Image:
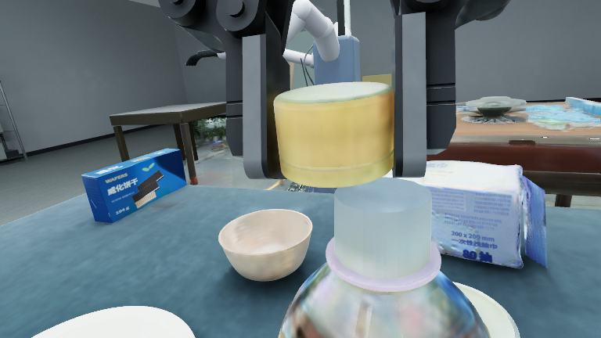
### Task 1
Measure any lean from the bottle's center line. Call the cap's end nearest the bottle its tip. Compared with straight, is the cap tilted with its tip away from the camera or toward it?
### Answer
It's tilted with its tip away from the camera.
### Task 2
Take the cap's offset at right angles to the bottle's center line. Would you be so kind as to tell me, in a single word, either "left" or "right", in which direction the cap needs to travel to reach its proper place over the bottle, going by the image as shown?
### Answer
right
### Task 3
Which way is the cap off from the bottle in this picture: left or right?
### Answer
left
